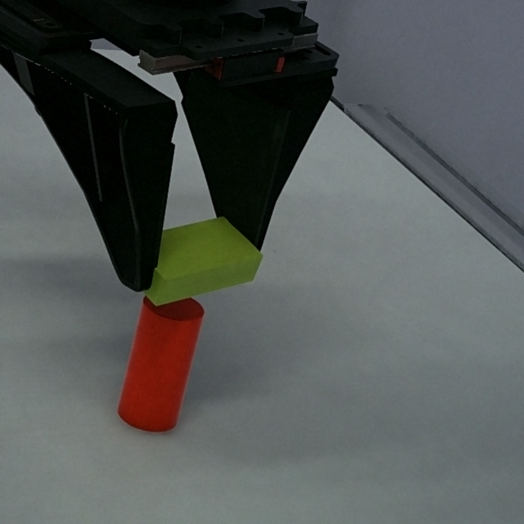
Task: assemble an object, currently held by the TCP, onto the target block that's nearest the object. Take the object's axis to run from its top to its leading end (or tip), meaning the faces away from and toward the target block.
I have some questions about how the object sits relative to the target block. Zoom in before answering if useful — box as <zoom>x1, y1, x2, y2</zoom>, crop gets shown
<zoom>80, 190, 320, 430</zoom>
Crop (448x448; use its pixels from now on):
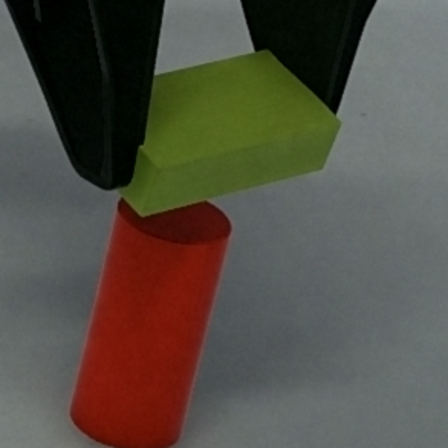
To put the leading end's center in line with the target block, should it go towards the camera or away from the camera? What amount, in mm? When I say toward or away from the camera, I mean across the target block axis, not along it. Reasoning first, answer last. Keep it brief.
Leading end at (197, 155), target block at (175, 214)
Gap along the axis ≈ 15.3 mm
Pushed straight on, it lands at (181, 220)
Its miss has a component of 3.9 px towards the camera
Scale that way ≈ 2.07 px/mm
Offset = 3.9 / 2.07 = 1.9 mm
Answer: away, 1.9 mm
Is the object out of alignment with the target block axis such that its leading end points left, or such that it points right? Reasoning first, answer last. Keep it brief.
Leading end at (197, 155)
10 mm back along its center line: (211, 117)
If it were straight, that would be at (207, 112)
The difference has a component of 5.3 px right
At about 4.88 px/mm, that's 5.3 / 4.88 = 1.1 mm
Its top leans asin(1.1 / 10) = 6° that way, so its leading end points left
Answer: left
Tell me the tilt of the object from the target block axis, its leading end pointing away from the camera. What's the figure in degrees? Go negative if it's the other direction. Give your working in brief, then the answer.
If it were straight, the object would be seen about 65° from end-on
It's seen about 55° from end-on
Its top leans 65 - 55 = 10° towards the camera, so its leading end points away from the camera
Answer: +10
